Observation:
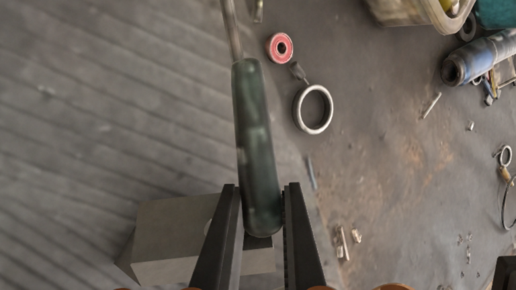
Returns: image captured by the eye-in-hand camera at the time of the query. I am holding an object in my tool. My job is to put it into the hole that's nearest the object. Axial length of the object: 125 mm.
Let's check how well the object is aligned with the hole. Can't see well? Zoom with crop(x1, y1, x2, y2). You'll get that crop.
crop(160, 50, 400, 290)
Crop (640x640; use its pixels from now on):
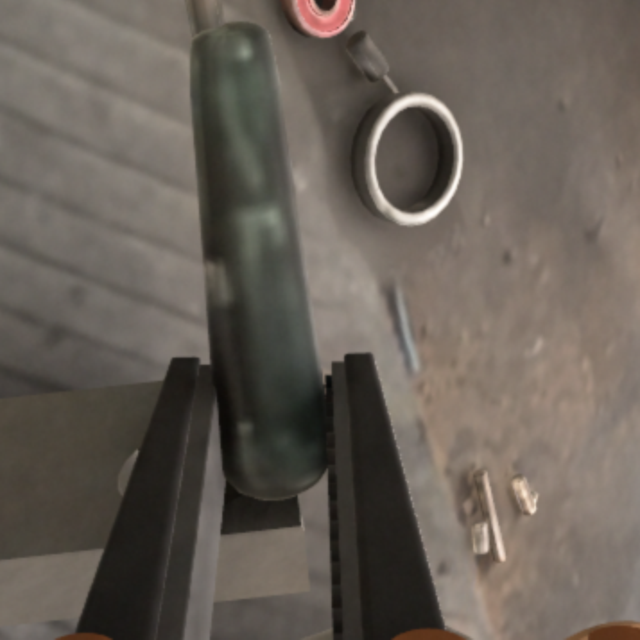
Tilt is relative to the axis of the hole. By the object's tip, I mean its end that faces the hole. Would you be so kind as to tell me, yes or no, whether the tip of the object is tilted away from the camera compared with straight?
No
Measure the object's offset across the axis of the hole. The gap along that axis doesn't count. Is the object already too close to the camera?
Yes
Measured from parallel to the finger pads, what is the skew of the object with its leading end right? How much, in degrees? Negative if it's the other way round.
4
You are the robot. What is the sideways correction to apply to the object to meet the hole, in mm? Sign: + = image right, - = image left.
-14.0 mm
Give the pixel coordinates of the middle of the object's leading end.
[280, 492]
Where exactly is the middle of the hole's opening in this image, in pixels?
[188, 470]
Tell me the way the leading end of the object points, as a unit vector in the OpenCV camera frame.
[0.12, 0.91, 0.40]
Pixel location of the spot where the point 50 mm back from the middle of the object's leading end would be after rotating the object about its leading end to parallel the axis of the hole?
[253, 266]
